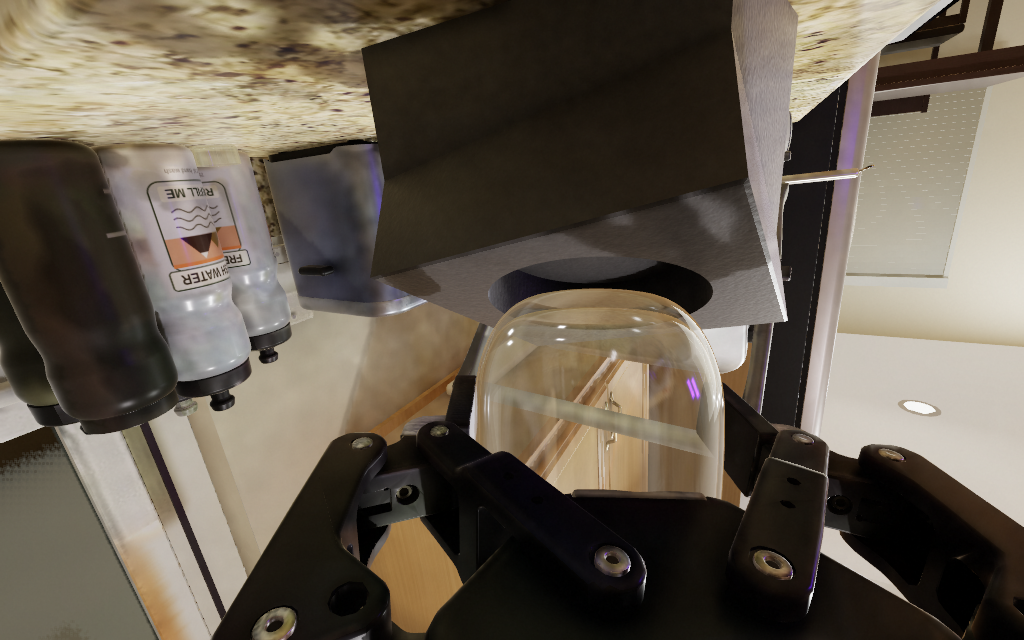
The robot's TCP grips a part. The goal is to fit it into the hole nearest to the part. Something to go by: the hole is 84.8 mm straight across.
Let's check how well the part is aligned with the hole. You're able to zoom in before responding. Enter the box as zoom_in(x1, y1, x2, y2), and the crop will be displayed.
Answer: zoom_in(320, 70, 780, 530)
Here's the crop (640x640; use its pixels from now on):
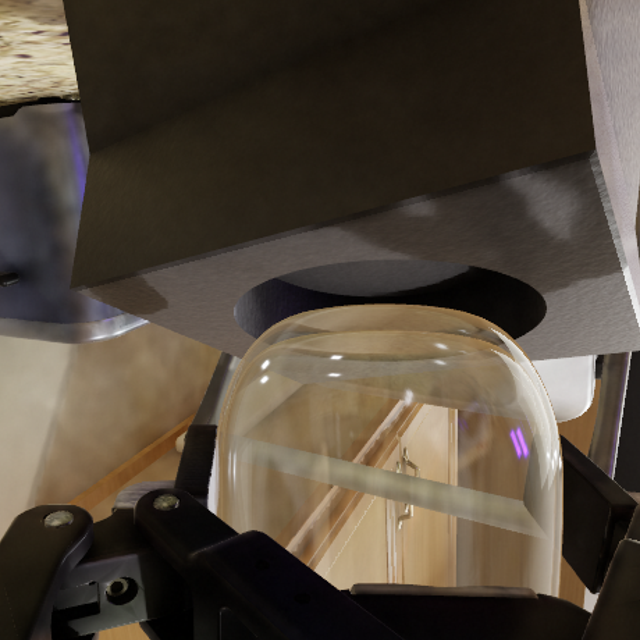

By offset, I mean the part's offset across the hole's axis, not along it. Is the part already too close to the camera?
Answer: Yes

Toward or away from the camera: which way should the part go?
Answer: Away from the camera

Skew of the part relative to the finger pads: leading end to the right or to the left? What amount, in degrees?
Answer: 0 degrees

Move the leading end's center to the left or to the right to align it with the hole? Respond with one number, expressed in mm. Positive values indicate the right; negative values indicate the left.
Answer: +0.7

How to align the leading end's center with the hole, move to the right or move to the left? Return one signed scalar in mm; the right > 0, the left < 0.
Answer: +0.7

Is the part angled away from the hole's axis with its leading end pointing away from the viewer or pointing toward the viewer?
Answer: Toward

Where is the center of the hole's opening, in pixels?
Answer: (382,322)

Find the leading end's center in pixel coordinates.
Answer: (380,321)

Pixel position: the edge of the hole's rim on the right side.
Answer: (542,320)

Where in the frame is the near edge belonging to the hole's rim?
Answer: (383,259)

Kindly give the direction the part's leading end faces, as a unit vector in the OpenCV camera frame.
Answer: [0.03, -0.99, 0.14]

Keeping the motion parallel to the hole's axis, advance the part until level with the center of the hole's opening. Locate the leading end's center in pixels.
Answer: (380,306)

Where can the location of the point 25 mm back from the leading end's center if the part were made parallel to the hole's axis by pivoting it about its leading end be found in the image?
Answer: (380,415)
